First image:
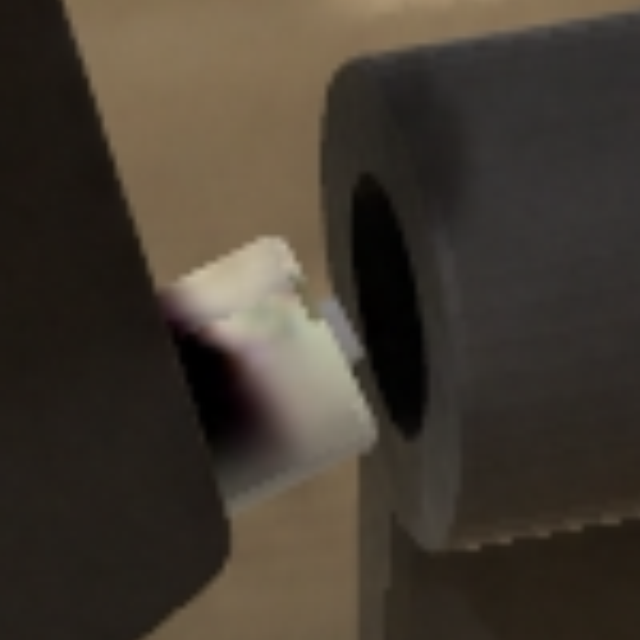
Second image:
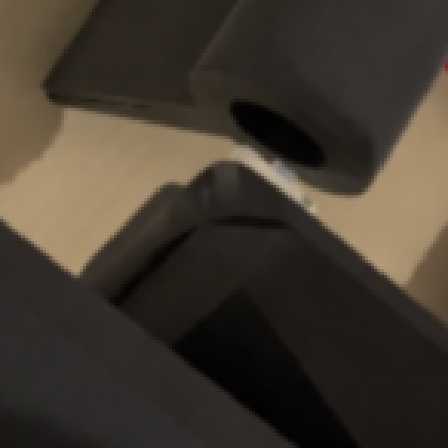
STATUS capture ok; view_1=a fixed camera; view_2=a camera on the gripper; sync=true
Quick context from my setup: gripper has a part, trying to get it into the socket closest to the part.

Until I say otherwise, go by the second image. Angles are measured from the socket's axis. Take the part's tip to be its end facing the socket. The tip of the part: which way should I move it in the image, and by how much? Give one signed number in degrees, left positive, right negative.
7°

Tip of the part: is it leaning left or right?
Right.

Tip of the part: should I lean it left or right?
Left.

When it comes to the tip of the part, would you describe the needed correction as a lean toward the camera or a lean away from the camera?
Away

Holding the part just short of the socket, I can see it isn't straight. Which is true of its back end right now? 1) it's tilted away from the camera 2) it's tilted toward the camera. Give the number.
1

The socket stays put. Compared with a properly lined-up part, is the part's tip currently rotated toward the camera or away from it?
The tip is rotated 18° toward the camera.

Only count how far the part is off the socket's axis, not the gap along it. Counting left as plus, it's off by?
-2.6 mm

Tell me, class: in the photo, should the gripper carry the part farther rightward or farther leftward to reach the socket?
It should carry it farther leftward.

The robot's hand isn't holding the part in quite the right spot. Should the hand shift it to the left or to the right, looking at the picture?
It should shift it to the left.
